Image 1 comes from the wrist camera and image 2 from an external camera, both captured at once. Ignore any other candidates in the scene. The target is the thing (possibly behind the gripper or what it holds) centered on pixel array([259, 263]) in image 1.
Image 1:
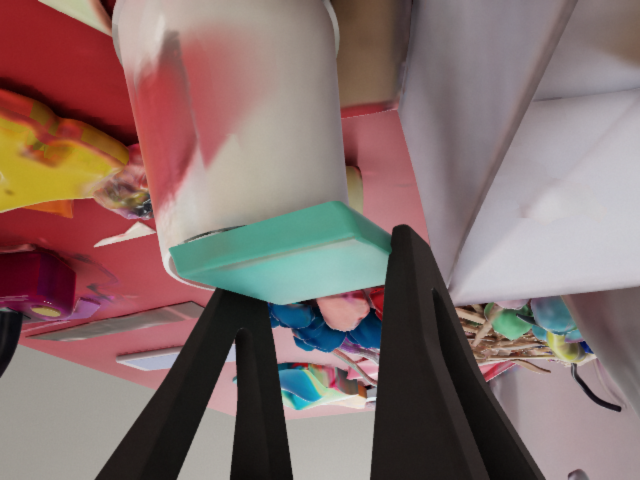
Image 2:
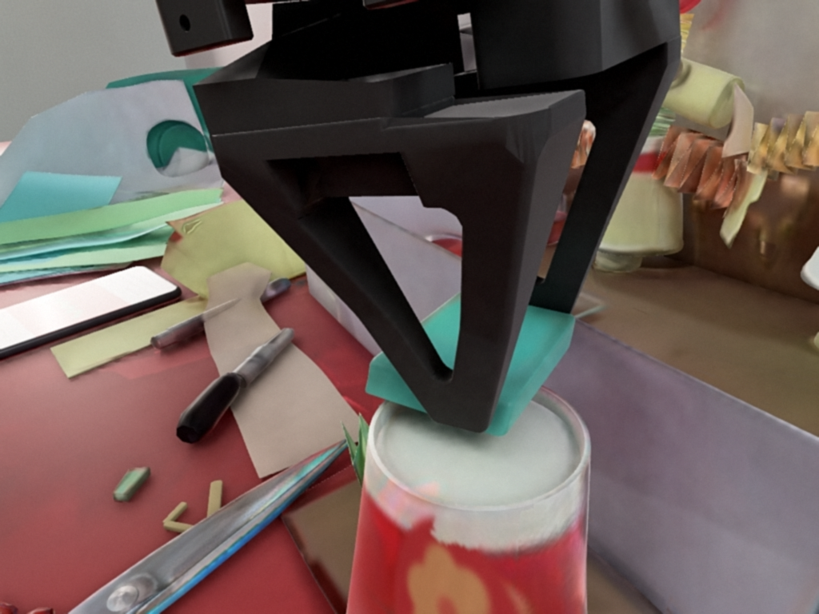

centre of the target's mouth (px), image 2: (474, 429)
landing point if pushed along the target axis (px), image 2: (471, 379)
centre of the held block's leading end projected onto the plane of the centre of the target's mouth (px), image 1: (293, 233)

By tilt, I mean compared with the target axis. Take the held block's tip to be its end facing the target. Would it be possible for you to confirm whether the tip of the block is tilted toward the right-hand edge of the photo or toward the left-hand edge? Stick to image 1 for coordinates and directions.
It is tilted toward the right-hand edge.
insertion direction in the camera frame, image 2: [0.06, 0.90, 0.43]
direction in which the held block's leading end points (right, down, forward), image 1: [-0.06, -0.93, 0.37]
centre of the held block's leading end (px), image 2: (471, 368)

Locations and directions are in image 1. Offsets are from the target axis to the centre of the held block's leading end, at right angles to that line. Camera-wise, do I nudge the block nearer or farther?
farther

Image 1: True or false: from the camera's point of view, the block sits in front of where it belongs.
True
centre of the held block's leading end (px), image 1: (294, 246)

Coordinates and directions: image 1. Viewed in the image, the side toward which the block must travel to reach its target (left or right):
Left

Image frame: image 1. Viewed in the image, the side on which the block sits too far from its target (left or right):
Right
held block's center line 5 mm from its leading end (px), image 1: (295, 265)
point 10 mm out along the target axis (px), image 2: (474, 395)

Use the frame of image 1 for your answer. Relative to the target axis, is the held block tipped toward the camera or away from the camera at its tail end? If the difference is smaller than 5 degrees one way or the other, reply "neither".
neither
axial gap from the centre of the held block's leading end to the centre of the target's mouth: 3.7 mm

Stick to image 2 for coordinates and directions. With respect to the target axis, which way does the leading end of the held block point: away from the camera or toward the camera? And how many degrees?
away, 2 degrees

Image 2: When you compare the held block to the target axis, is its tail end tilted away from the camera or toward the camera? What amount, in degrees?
toward, 2 degrees
